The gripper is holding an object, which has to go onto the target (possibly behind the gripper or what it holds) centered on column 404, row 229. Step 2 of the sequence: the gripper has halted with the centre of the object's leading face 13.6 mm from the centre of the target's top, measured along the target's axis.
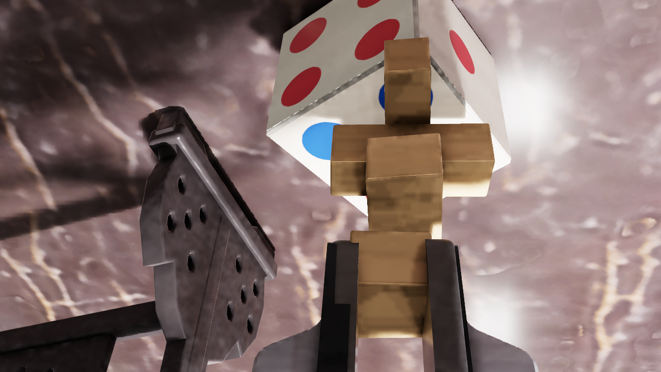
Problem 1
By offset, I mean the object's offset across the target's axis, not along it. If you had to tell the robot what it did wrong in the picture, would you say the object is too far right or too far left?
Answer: I'd say it's too far left.
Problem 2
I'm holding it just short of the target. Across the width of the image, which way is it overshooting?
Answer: To the left.
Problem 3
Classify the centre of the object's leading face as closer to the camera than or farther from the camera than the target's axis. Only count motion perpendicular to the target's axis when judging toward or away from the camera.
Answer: Closer
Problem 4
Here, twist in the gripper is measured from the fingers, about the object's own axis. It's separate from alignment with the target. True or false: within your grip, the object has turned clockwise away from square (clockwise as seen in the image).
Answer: False
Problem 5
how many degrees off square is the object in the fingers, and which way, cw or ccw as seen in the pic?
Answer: 3° ccw
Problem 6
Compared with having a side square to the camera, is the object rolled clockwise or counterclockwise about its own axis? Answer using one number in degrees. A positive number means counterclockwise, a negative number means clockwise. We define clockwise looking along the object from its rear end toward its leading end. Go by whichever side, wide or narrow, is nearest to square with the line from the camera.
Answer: 1
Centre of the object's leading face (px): x=391, y=258
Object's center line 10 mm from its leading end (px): x=392, y=293
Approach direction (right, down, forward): [0.05, -0.70, 0.71]
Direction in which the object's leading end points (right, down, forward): [0.04, -0.71, 0.71]
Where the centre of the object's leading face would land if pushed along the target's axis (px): x=391, y=214
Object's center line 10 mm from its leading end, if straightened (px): x=392, y=293
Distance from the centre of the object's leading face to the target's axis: 6.2 mm
